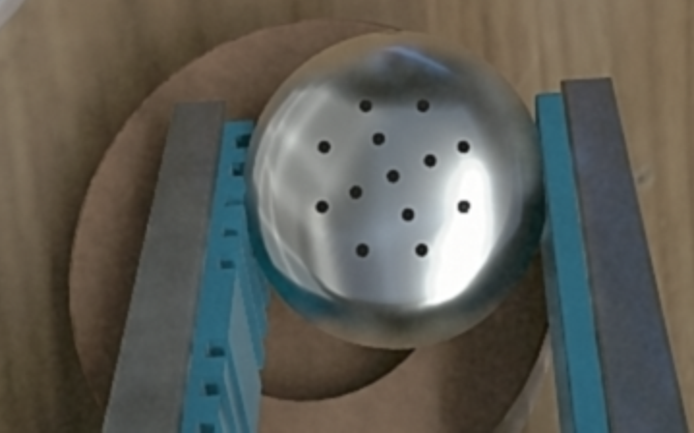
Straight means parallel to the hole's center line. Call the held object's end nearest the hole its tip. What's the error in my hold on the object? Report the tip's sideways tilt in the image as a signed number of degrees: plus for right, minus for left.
-3°
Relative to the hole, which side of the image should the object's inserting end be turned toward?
Right
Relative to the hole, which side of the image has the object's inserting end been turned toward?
Left
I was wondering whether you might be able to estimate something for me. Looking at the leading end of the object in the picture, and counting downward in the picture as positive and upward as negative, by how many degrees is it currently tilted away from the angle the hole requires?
-8°
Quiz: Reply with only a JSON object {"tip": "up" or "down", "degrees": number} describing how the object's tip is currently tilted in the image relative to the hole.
{"tip": "up", "degrees": 8}
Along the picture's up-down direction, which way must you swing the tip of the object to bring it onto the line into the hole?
Downward
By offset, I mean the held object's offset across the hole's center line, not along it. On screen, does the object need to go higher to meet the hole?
No
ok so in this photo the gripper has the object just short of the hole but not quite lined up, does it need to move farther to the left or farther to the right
farther to the left
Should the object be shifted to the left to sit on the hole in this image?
Yes
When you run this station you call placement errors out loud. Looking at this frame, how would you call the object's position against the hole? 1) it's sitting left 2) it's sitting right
2
